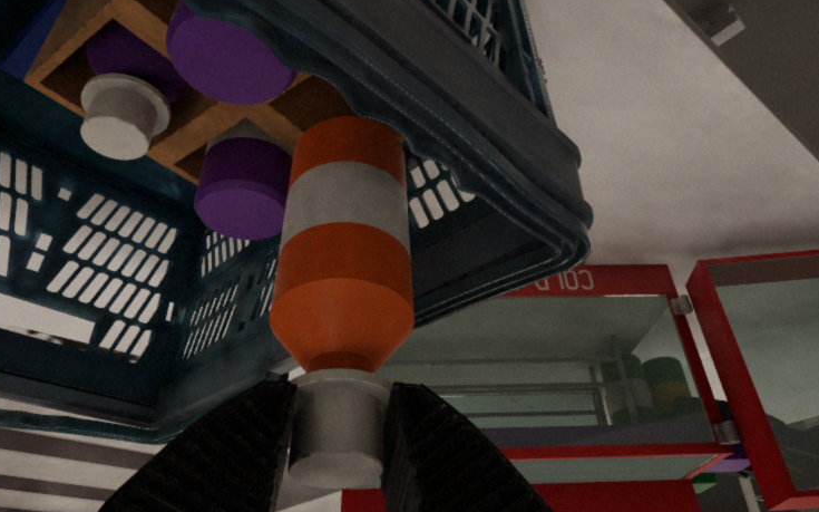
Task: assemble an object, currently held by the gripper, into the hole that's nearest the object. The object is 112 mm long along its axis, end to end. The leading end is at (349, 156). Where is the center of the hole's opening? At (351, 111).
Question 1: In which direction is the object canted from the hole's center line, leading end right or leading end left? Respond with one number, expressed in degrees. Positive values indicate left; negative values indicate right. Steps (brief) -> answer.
Leading end at (349, 156)
50 mm back along its center line: (345, 262)
If it were straight, that would be at (344, 274)
The difference has a component of 0.3 px right
At about 3.26 px/mm, that's 0.3 / 3.26 = 0.1 mm
Its back end leans asin(0.1 / 50) = 0° that way
=> 0
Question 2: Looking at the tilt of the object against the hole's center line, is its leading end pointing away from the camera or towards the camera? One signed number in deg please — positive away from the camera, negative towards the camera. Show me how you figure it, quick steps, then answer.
If it were straight, the object would be seen about 47° from end-on
It's seen about 40° from end-on
Its back end leans 47 - 40 = 7° towards the camera, so its leading end points away from the camera
=> 7
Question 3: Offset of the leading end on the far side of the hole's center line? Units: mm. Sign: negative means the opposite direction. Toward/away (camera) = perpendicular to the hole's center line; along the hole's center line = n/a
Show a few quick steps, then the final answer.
Leading end at (349, 156), hole at (351, 111)
Gap along the axis ≈ 27.4 mm
Pushed straight in, it lands at (352, 104)
Its miss has a component of 6.4 px towards the camera
Scale that way ≈ 1.87 px/mm
Offset = 6.4 / 1.87 = 3.4 mm
=> -3.4
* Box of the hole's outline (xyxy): [266, 43, 431, 165]
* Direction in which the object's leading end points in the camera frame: [-0.05, -0.70, 0.71]
